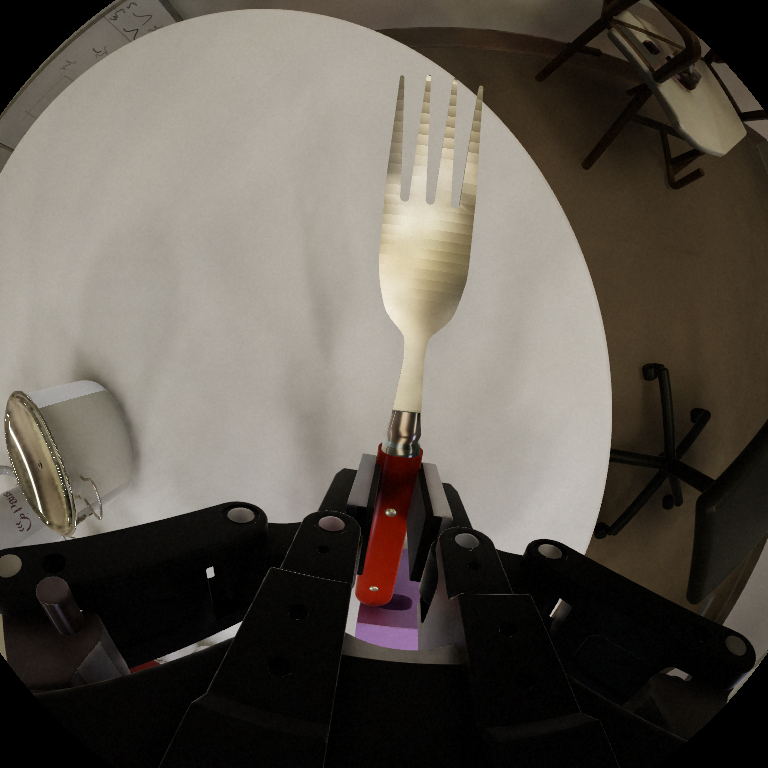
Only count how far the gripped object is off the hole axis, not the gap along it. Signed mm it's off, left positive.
9.7 mm
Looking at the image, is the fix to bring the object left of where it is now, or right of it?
The fix is to bring it right.
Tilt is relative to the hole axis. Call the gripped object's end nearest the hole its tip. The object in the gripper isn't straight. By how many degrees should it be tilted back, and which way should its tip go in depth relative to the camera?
11°, tip toward the camera
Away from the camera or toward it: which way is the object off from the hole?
toward
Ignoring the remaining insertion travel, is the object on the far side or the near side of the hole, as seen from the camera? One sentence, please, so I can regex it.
It is on the near side.
